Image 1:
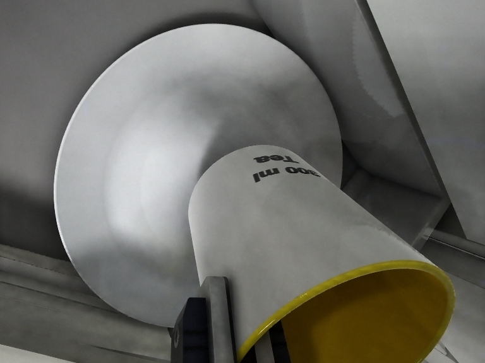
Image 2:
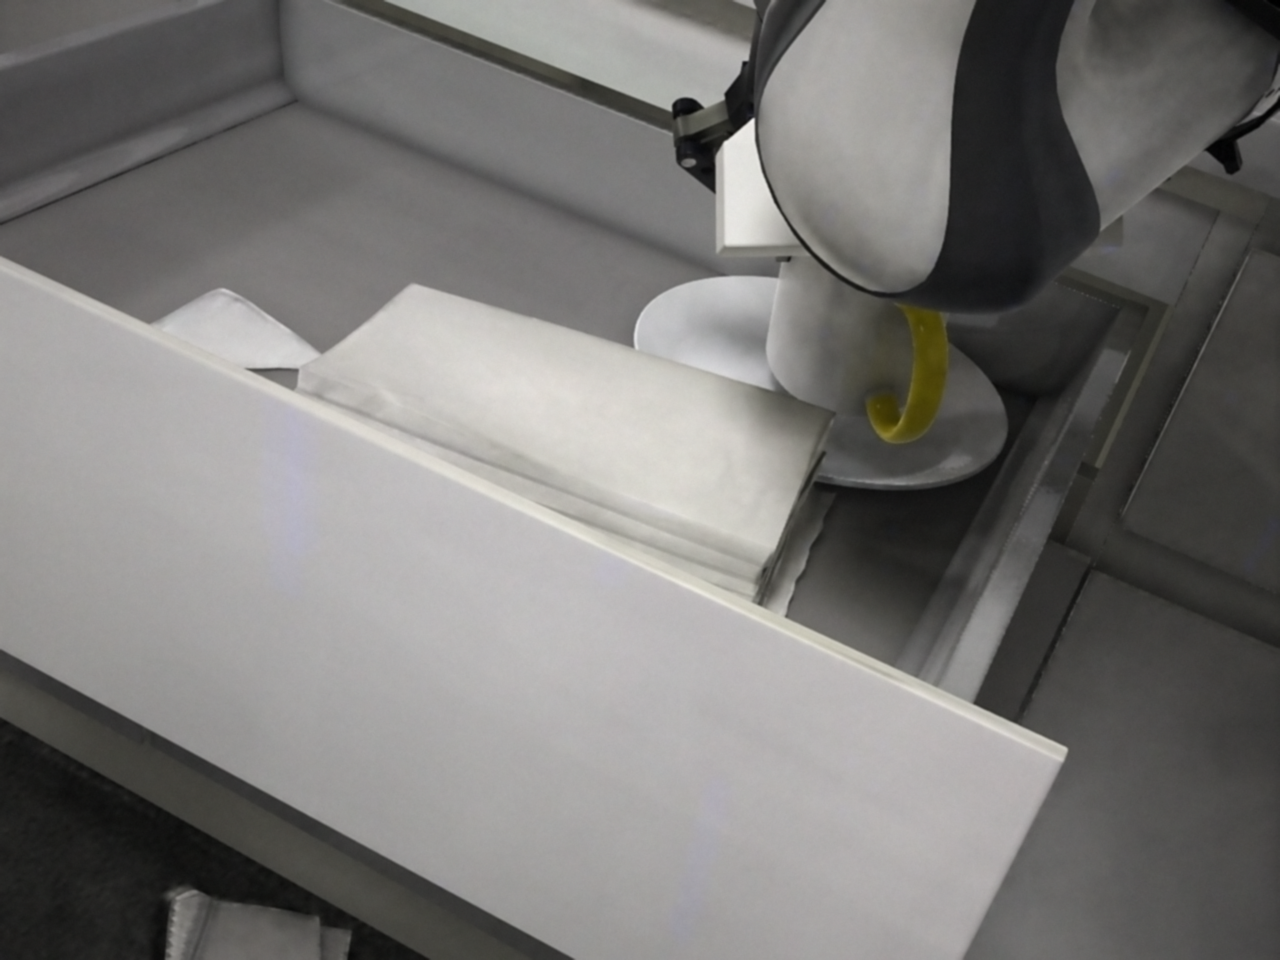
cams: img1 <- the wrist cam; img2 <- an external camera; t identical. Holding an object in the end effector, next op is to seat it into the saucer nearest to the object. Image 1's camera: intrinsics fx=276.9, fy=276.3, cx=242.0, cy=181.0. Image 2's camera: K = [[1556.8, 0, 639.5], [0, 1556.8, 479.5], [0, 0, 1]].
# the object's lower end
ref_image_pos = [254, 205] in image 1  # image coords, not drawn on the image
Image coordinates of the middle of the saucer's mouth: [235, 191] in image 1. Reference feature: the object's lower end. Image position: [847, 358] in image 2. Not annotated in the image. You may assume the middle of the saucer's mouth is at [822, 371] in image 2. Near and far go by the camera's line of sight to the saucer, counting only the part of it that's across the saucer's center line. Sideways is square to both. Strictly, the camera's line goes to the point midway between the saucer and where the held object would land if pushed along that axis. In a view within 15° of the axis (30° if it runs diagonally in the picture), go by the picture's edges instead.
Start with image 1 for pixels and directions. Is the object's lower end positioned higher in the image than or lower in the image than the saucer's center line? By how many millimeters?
Lower, 2.1 mm
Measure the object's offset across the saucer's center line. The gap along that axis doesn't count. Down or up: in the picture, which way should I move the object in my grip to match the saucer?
up
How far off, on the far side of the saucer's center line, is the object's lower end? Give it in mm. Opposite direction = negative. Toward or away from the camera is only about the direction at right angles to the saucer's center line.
9.3
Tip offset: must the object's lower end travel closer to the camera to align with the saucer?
Yes
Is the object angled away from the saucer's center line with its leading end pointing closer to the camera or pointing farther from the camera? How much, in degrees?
Farther, 3.1°
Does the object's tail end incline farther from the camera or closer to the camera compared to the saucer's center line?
Closer
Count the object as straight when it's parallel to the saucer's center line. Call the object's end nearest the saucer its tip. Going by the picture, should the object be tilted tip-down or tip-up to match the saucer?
tip-down
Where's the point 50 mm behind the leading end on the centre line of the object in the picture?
[288, 263]
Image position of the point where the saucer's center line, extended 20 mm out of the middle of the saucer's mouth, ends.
[251, 200]
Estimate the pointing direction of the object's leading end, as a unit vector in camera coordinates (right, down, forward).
[-0.27, -0.45, 0.85]
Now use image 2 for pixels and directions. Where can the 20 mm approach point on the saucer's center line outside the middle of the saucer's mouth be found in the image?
[833, 337]
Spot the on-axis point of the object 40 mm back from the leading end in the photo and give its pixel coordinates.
[862, 299]
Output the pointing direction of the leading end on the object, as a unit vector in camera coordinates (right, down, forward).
[-0.08, 0.63, 0.77]
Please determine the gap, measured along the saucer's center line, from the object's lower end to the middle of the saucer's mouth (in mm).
12.0 mm
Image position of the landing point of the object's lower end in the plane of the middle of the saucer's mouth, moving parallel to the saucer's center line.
[840, 379]
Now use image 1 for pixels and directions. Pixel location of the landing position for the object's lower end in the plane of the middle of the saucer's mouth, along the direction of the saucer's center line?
[244, 200]
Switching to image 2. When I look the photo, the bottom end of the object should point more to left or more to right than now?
left
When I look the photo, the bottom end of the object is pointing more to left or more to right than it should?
right
